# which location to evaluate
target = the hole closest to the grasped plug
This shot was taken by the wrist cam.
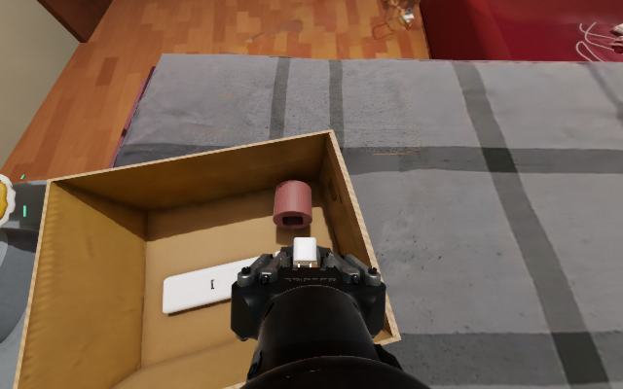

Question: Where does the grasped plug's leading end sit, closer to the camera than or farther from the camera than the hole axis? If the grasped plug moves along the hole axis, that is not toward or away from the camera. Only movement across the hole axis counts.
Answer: Closer
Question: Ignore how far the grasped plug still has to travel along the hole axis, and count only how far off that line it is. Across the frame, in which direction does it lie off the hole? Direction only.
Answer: right
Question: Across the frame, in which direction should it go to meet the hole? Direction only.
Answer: left
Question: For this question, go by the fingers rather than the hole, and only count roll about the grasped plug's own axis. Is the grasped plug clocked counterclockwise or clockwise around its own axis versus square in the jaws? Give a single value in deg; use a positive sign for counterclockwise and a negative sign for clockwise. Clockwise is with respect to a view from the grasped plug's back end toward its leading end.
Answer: -0.8
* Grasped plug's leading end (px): (304, 240)
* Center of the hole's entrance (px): (292, 220)
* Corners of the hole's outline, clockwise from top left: (281, 216), (302, 216), (303, 224), (283, 225)
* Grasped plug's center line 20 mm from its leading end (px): (304, 256)
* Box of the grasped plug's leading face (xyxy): [294, 236, 315, 243]
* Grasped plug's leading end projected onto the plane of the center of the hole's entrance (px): (304, 217)
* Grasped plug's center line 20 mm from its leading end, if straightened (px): (304, 256)
